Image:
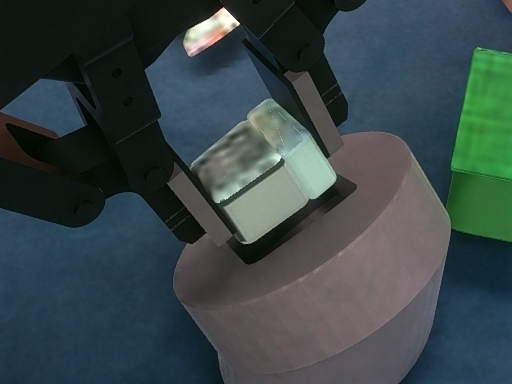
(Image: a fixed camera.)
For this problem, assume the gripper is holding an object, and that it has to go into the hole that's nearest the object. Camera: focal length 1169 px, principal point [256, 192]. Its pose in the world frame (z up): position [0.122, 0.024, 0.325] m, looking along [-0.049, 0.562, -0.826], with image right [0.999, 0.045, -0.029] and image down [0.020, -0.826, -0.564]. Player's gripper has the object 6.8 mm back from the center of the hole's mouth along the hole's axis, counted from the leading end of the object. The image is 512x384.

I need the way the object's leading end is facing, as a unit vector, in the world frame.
[0.43, -0.13, -0.89]
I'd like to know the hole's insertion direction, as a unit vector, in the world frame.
[0.51, -0.40, -0.76]
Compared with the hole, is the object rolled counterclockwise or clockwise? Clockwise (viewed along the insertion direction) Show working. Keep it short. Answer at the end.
Across its leading end, its midline runs from [231, 230] to [320, 160]
Matched to the hole, that would run from [233, 232] to [319, 159]
So it's rolled about 3° clockwise
Final answer: clockwise
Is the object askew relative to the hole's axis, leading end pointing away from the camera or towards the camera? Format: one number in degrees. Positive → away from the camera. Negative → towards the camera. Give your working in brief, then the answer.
If it were straight, the object would be seen about 67° from end-on
It's seen about 49° from end-on
Its rear end leans 67 - 49 = 18° towards the camera, so its leading end points away from the camera
Final answer: 18
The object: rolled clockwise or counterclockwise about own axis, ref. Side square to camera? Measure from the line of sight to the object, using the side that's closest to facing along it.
counterclockwise
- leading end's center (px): [276, 195]
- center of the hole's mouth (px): [287, 214]
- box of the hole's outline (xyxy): [226, 165, 356, 263]
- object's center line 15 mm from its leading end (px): [252, 162]
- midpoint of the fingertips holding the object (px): [256, 165]
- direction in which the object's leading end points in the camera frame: [0.45, 0.62, 0.64]
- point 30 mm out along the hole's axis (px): [232, 131]
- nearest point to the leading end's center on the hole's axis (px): [275, 196]
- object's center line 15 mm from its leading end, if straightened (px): [248, 154]
